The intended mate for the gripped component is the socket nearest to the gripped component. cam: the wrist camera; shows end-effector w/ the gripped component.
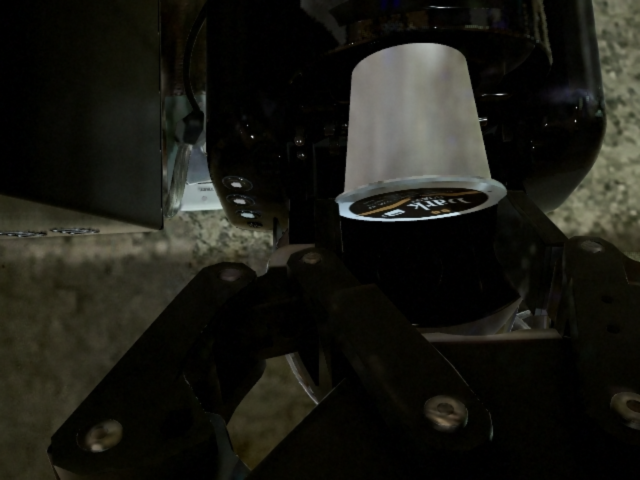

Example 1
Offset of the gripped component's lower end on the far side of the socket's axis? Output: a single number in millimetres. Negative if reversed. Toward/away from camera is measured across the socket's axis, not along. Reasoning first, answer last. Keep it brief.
Leading end at (408, 72), socket at (415, 89)
Gap along the axis ≈ 4.3 mm
Pushed straight in, it lands at (407, 59)
Its miss has a component of 30.9 px to the near side
Scale that way ≈ 1.05 px/mm
Offset = 30.9 / 1.05 = 29.4 mm
So: -29.4
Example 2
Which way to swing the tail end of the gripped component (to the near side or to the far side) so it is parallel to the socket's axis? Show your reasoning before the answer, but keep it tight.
If it were straight, the gripped component would be seen about 69° from end-on
It's seen about 64° from end-on
Its tail end leans 69 - 64 = 5° to the near side, so its leading end points to the far side
So: Far side
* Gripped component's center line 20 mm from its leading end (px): (412, 132)
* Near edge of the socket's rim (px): (414, 65)
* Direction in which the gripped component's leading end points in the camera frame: [-0.04, -0.99, 0.16]
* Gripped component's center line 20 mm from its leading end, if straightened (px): (412, 134)
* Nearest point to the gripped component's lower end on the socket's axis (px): (415, 100)
